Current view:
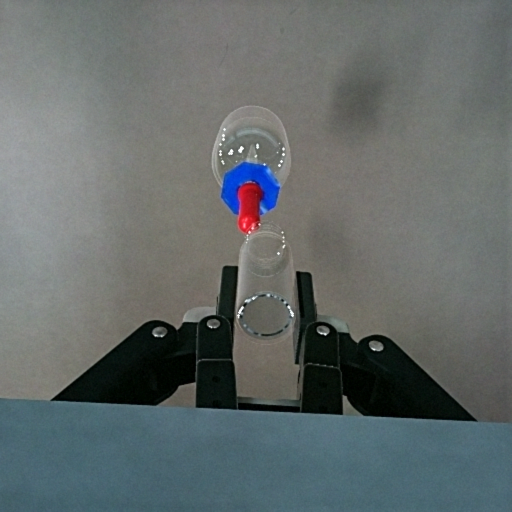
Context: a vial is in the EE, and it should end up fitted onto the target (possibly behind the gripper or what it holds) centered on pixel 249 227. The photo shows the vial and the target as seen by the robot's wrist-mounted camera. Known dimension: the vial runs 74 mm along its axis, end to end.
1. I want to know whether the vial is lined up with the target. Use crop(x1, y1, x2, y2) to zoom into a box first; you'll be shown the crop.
crop(220, 190, 320, 290)
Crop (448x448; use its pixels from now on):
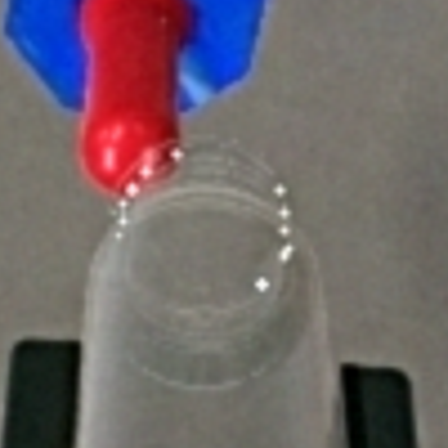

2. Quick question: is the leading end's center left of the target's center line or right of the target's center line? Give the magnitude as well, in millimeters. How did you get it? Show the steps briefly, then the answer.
Leading end at (203, 220), target at (130, 167)
Gap along the axis ≈ 6.3 mm
Pushed straight on, it lands at (203, 194)
Its miss has a component of 73.6 px right
Scale that way ≈ 8.05 px/mm
Offset = 73.6 / 8.05 = 9.1 mm
Answer: 9.1 mm right

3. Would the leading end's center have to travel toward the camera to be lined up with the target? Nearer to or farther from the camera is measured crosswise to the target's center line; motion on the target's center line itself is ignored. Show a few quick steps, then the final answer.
Leading end at (203, 220), target at (130, 167)
Gap along the axis ≈ 6.3 mm
Pushed straight on, it lands at (203, 194)
Its miss has a component of 25.1 px away from the camera
Scale that way ≈ 6.98 px/mm
Offset = 25.1 / 6.98 = 3.6 mm
Answer: Yes

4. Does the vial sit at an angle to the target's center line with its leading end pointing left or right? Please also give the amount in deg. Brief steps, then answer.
Leading end at (203, 220)
30 mm back along its center line: (204, 343)
If it were straight, that would be at (206, 361)
The difference has a component of 2.0 px left
At about 9.13 px/mm, that's 2.0 / 9.13 = 0.2 mm
Its back end leans asin(0.2 / 30) = 0° that way
Answer: 0°

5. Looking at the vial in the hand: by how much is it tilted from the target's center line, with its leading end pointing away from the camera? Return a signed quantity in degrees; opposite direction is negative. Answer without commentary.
4
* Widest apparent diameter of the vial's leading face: 191 px
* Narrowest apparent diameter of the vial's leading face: 170 px
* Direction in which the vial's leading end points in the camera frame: [0.02, -0.48, 0.88]
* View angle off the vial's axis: 27°
